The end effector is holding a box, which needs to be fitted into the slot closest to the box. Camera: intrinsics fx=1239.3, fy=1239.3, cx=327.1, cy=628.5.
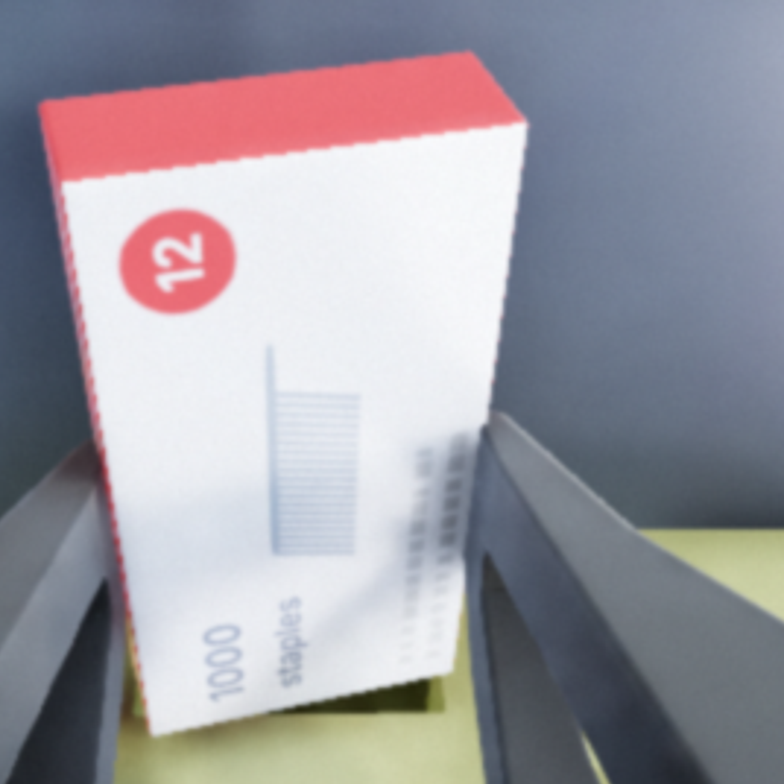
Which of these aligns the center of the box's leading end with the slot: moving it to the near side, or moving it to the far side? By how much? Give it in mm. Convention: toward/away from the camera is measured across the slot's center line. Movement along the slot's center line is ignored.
far side, 2.0 mm
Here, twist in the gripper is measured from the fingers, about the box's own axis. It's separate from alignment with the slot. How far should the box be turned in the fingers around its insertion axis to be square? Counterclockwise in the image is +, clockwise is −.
-14°
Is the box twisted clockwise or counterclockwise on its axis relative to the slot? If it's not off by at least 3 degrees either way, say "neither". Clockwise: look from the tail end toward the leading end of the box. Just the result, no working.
counterclockwise
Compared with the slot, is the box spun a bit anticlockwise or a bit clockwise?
anticlockwise
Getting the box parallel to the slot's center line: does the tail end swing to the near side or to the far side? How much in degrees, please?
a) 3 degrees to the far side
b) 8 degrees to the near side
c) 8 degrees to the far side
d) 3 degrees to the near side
c
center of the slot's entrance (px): (289, 675)
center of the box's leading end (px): (291, 664)
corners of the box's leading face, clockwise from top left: (130, 654), (419, 596), (453, 673), (150, 738)
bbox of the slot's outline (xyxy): [132, 637, 446, 715]
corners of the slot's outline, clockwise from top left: (142, 639), (435, 637), (446, 712), (132, 715)
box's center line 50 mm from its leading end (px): (285, 302)
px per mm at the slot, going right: 8.2
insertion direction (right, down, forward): [-0.02, 0.76, 0.65]
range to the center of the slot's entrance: 15.1 cm
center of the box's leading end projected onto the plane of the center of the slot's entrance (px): (291, 686)
